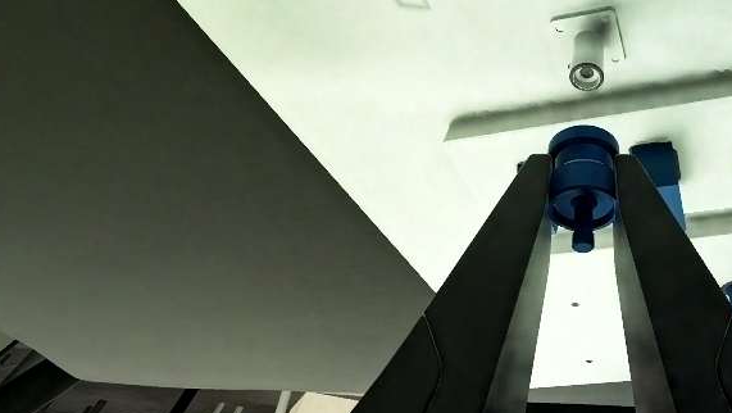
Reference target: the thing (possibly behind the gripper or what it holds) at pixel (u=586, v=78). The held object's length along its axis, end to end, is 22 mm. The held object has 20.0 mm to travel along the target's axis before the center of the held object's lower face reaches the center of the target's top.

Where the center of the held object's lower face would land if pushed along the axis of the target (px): (586, 89)
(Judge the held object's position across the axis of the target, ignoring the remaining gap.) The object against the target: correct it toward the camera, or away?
toward the camera
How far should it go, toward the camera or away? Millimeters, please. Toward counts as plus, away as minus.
+3.4 mm
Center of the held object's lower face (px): (583, 148)
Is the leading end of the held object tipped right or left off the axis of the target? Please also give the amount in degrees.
1° left
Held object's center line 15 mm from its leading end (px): (582, 210)
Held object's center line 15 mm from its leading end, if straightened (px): (580, 209)
